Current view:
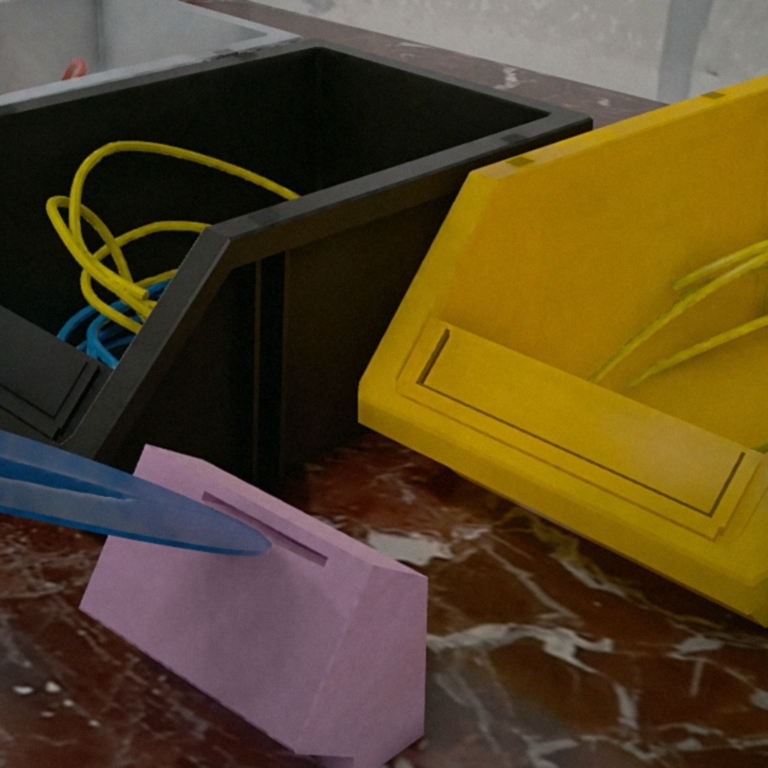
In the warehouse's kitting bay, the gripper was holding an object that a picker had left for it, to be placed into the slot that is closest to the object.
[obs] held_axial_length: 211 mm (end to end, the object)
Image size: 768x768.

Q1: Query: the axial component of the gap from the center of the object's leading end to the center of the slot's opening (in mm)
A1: 4.8
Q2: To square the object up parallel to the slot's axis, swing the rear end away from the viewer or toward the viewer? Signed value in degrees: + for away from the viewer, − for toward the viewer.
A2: -0.5
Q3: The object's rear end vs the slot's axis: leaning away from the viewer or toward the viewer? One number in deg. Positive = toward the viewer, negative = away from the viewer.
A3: -0.5
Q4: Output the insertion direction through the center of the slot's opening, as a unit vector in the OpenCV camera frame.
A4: [0.58, 0.23, 0.78]
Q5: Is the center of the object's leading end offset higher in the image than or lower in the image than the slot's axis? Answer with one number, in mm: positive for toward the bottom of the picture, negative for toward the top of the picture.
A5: 0.3
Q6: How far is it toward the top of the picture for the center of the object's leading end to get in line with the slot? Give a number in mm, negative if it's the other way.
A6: 0.3
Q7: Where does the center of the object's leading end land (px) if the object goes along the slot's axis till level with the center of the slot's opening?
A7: (262, 531)
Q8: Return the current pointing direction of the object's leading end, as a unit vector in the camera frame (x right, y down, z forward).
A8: [0.58, 0.24, 0.78]
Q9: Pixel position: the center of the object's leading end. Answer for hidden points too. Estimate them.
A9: (247, 527)
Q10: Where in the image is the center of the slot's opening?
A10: (261, 529)
